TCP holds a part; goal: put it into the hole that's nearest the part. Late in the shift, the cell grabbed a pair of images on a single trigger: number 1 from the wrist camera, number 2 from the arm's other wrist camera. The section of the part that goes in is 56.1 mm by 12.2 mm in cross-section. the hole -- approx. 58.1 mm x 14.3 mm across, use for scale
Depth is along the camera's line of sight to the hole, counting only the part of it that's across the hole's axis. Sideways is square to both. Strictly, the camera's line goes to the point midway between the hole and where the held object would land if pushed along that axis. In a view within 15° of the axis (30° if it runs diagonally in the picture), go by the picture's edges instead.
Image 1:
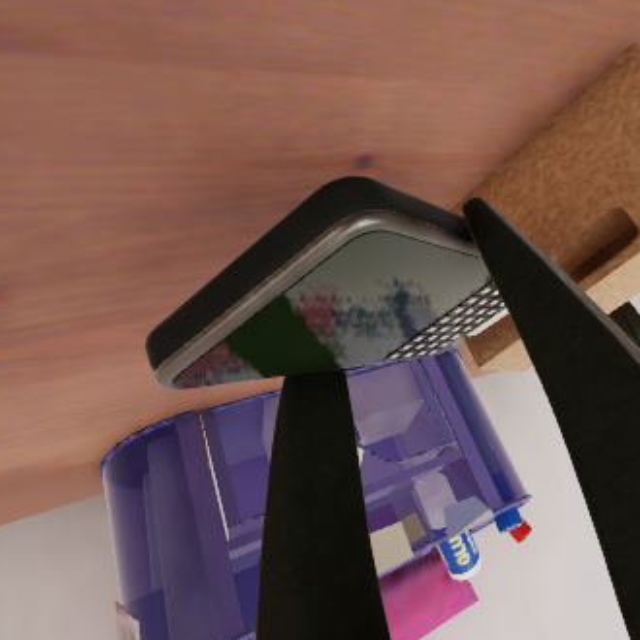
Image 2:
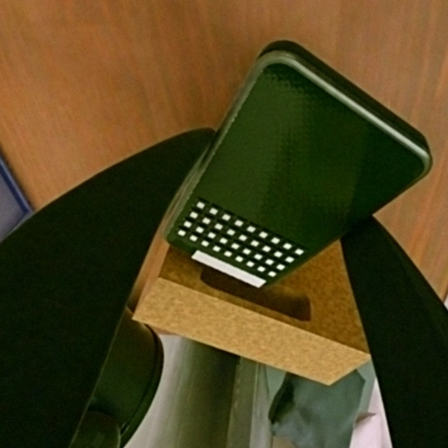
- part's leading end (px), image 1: [493, 305]
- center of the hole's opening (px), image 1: [561, 271]
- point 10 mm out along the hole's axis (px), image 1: [549, 266]
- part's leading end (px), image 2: [218, 257]
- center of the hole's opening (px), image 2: [258, 290]
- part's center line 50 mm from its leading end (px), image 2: [268, 198]
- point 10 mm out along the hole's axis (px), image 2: [268, 279]
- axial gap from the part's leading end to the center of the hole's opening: 9 mm
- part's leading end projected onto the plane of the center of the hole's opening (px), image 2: [211, 267]
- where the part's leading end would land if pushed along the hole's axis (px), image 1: [505, 308]
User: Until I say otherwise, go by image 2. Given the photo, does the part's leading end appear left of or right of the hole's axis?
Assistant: left
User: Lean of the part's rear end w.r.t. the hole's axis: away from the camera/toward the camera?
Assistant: toward
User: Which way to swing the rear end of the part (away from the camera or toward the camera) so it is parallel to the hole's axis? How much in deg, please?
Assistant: away, 7 deg
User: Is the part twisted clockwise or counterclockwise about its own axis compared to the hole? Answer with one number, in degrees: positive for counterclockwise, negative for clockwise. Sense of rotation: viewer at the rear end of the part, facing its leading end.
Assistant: -3
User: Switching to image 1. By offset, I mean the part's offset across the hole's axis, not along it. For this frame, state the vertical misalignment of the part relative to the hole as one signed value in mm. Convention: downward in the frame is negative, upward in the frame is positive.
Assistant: -19 mm
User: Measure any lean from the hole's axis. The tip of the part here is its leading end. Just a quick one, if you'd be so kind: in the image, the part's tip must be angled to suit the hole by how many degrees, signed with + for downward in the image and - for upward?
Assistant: +5°
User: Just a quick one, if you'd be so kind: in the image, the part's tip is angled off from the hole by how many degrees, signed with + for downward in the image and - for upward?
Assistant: -5°
